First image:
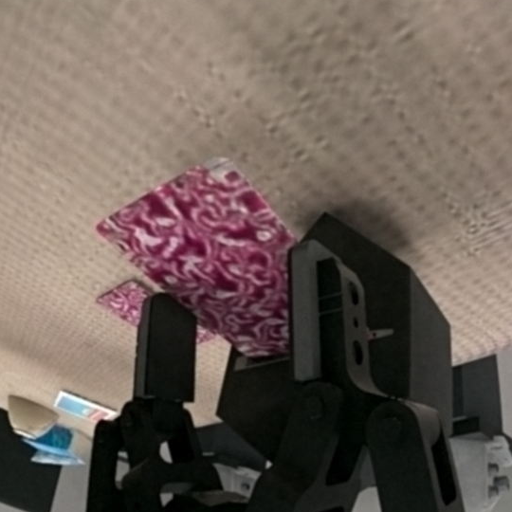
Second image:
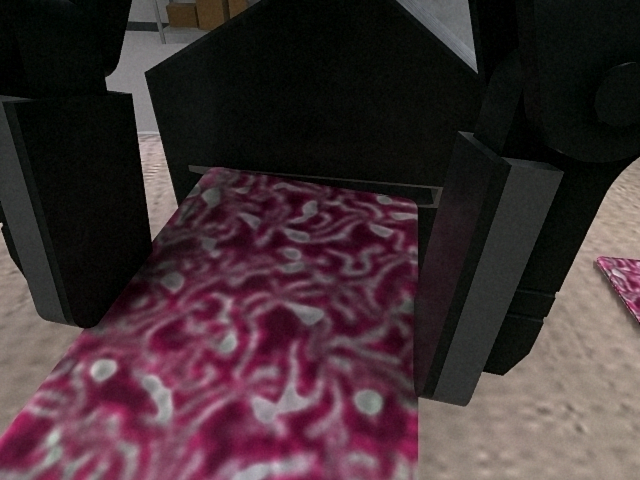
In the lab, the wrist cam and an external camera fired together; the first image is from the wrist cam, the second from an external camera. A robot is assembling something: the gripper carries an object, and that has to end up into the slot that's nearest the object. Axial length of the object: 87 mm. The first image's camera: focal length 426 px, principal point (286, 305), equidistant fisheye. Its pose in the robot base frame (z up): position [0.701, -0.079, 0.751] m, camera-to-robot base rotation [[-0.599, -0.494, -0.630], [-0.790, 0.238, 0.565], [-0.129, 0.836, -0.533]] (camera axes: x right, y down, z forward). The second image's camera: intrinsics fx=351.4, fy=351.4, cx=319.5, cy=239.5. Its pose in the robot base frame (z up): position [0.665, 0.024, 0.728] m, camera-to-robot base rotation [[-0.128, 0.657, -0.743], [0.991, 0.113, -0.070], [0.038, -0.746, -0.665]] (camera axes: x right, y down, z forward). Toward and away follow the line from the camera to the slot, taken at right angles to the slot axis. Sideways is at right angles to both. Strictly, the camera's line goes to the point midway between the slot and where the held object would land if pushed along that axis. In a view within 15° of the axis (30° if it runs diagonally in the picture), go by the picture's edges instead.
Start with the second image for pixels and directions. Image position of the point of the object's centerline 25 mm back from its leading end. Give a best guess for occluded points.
(287, 245)
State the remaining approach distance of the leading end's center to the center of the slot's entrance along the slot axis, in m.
0.002 m
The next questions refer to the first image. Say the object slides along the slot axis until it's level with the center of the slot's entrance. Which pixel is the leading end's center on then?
(309, 351)
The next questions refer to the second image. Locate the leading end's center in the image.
(311, 182)
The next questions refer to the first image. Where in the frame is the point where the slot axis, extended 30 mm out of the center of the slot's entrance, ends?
(257, 310)
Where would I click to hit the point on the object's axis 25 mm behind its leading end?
(271, 315)
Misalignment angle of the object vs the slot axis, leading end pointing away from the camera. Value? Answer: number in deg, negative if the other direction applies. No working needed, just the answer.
1
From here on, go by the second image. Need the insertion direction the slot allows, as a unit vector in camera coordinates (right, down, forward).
[0.13, -0.66, 0.74]
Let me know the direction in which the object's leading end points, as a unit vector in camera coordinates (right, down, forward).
[0.20, -0.68, 0.70]
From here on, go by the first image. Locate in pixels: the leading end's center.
(307, 349)
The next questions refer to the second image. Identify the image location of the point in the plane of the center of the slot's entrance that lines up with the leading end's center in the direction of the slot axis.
(312, 179)
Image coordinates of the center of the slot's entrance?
(321, 188)
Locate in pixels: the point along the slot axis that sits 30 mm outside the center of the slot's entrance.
(304, 261)
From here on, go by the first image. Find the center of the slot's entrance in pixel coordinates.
(305, 346)
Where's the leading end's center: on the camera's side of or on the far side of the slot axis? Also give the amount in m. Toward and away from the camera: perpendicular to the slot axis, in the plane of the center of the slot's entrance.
camera's side, 0.004 m
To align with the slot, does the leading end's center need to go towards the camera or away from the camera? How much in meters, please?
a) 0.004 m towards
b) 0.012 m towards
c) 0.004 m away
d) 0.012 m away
c
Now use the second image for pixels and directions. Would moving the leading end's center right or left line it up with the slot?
right
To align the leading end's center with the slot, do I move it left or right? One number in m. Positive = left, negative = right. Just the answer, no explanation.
-0.003
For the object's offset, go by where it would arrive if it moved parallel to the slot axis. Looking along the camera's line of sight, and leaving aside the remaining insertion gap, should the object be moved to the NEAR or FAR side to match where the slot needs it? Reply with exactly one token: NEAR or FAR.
FAR
